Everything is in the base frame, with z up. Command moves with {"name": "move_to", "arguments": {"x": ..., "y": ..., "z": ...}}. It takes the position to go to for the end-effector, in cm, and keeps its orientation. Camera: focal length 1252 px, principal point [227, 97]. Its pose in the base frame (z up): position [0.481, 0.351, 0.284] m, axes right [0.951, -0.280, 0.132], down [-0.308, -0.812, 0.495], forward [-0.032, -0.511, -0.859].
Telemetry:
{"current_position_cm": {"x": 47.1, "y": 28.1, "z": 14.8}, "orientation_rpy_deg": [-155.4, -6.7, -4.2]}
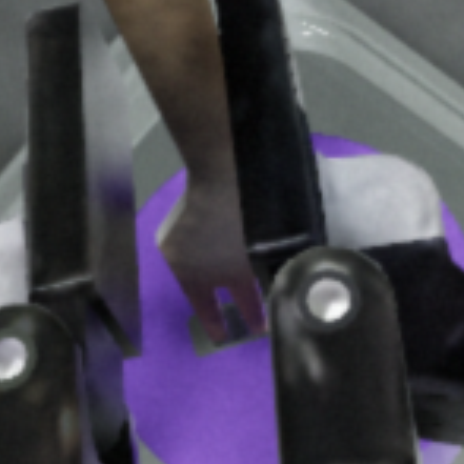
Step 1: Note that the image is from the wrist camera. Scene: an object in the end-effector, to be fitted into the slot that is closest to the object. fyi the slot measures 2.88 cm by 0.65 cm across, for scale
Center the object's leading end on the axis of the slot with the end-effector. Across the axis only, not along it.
{"name": "move_to", "arguments": {"x": 47.3, "y": 28.3, "z": 14.5}}

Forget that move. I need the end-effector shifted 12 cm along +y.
{"name": "move_to", "arguments": {"x": 47.1, "y": 40.1, "z": 14.8}}
